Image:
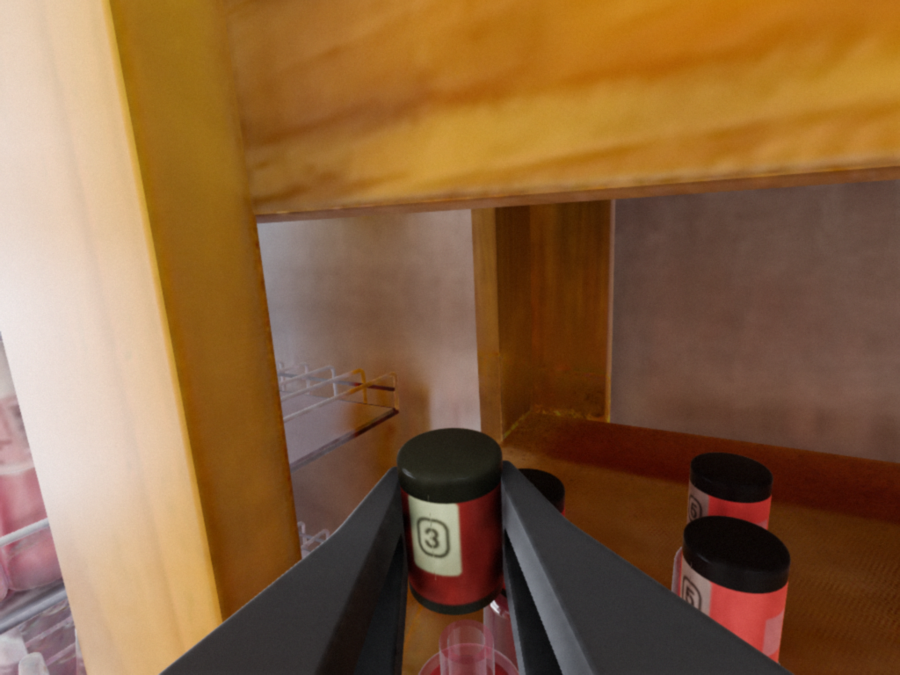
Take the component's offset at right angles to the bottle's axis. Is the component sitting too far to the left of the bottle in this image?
Yes
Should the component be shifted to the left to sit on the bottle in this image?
No
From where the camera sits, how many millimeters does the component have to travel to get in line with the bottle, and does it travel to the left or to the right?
2 mm, to the right
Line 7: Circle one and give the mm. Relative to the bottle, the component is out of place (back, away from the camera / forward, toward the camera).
Forward, toward the camera, 2 mm
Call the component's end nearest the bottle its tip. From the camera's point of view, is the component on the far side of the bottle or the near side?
The near side
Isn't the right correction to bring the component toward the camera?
No
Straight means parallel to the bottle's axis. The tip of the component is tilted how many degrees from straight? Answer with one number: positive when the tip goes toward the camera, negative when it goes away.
-3°
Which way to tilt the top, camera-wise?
Away from the camera.
